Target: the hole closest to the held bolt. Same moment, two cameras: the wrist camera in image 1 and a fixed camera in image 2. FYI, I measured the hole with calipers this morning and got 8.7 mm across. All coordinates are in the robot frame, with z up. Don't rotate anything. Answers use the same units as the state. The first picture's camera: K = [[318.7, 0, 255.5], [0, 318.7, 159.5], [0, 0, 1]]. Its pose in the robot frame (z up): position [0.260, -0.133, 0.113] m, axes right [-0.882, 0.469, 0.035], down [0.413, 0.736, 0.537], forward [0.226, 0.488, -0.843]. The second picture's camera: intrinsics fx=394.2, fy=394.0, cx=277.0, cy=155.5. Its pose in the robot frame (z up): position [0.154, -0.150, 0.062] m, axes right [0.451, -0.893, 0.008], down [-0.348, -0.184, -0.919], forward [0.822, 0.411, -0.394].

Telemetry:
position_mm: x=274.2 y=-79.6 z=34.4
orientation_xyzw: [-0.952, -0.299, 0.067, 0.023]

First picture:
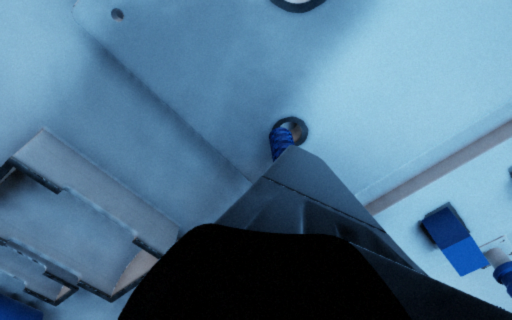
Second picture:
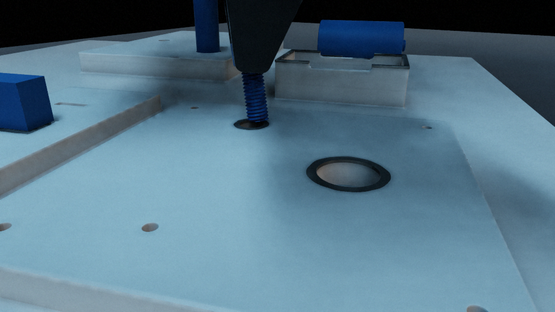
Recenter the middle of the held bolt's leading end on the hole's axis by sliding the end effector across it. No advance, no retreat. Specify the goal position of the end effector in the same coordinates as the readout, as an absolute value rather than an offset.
x=271.1 y=-78.7 z=34.4
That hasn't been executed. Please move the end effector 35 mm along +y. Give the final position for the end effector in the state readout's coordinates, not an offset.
x=274.2 y=-44.6 z=34.4
